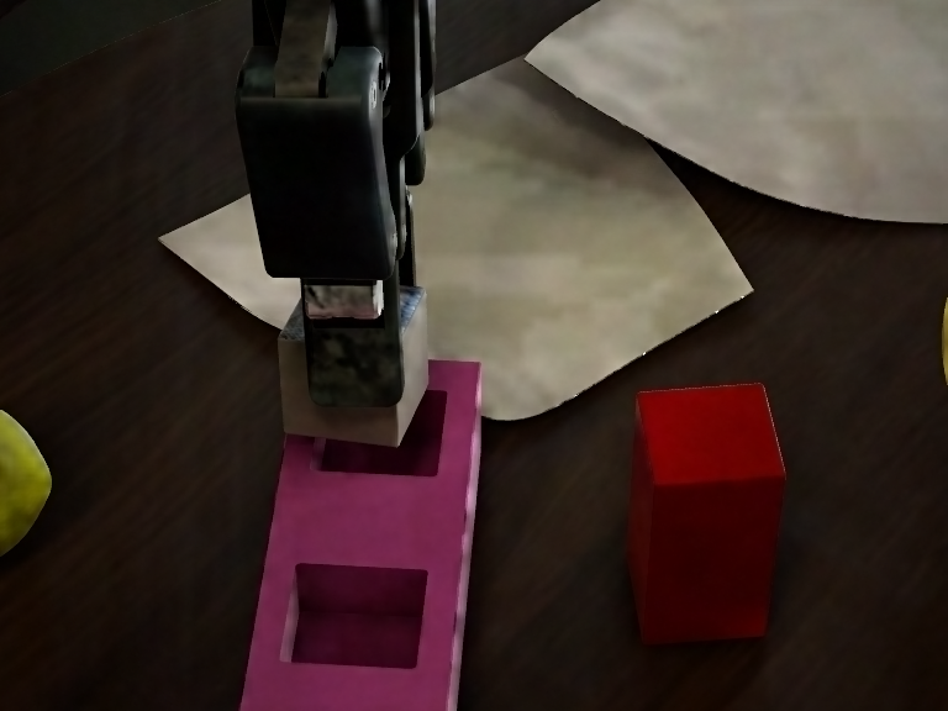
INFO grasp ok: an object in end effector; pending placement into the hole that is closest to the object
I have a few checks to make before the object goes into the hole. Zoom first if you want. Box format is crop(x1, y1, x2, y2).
crop(190, 280, 490, 580)
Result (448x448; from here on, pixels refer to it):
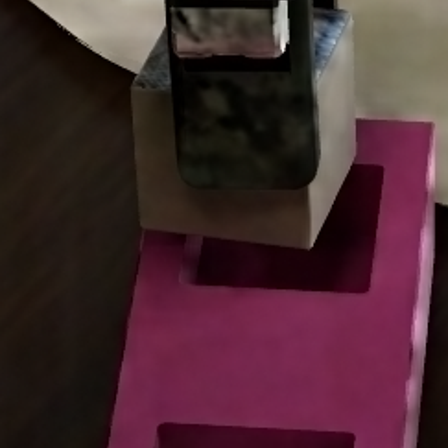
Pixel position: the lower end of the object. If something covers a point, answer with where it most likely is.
(249, 192)
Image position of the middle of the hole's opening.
(283, 223)
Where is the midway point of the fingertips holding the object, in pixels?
(259, 130)
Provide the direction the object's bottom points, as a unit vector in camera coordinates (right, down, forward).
[0.03, 0.82, 0.57]
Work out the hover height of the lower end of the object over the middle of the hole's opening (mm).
3.1 mm
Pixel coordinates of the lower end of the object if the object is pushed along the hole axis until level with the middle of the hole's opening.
(250, 206)
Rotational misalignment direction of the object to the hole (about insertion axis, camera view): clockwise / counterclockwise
clockwise
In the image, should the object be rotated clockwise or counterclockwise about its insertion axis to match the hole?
counterclockwise
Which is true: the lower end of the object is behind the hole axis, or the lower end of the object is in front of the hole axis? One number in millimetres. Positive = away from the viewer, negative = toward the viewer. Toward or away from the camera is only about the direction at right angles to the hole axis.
4.2
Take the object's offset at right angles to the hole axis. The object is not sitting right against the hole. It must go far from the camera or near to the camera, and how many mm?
Near to the camera, by 4.2 mm.
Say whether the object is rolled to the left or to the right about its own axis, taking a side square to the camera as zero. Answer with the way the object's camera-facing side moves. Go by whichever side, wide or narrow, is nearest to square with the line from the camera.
left
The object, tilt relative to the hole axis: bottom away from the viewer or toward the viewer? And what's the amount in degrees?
toward, 10°
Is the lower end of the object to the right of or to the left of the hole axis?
left
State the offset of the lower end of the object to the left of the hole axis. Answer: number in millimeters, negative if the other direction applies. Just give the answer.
5.1
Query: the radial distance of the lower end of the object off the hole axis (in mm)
6.6 mm
